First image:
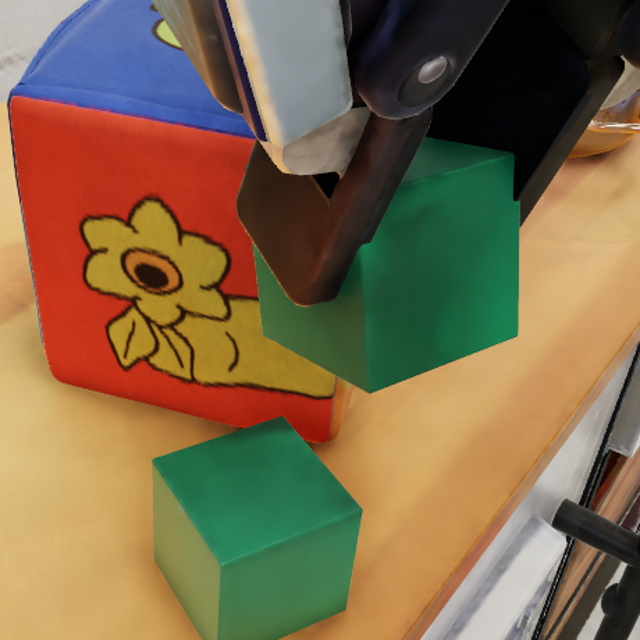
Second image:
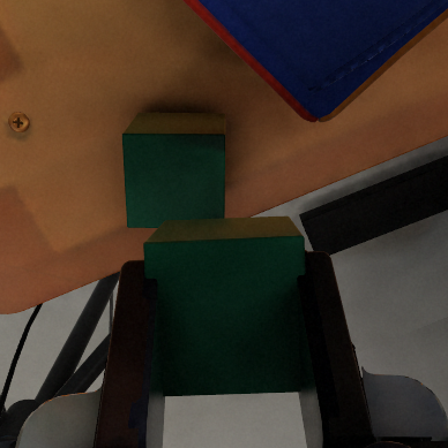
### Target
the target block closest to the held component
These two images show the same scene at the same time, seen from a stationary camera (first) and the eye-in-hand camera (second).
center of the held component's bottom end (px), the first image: (386, 336)
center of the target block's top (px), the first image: (255, 482)
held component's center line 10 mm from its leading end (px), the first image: (383, 278)
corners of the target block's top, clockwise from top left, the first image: (149, 457), (283, 413), (365, 509), (221, 566)
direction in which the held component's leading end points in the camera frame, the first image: [0.11, 0.90, 0.42]
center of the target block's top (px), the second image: (174, 182)
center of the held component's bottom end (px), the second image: (229, 279)
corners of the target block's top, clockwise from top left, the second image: (120, 133), (225, 134), (225, 229), (126, 228)
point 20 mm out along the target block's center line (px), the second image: (167, 208)
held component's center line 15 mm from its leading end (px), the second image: (228, 296)
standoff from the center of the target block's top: 36 mm
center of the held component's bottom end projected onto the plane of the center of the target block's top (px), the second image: (228, 218)
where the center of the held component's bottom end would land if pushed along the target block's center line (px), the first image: (359, 495)
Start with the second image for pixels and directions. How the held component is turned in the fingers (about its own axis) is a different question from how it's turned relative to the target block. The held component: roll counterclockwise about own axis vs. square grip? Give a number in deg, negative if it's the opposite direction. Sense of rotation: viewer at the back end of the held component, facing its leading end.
-0.1
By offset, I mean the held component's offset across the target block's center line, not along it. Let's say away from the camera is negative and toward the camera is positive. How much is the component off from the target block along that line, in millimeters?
-9 mm
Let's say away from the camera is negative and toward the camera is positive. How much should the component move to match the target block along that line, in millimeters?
+9 mm
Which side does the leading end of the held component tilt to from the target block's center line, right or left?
right
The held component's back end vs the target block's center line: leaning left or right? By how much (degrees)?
left, 2.9°
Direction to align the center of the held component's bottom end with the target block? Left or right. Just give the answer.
left
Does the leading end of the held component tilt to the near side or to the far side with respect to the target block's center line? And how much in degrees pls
far side, 15.4°
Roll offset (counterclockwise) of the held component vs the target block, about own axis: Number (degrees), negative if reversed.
2.7
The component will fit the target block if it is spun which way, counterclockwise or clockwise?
clockwise
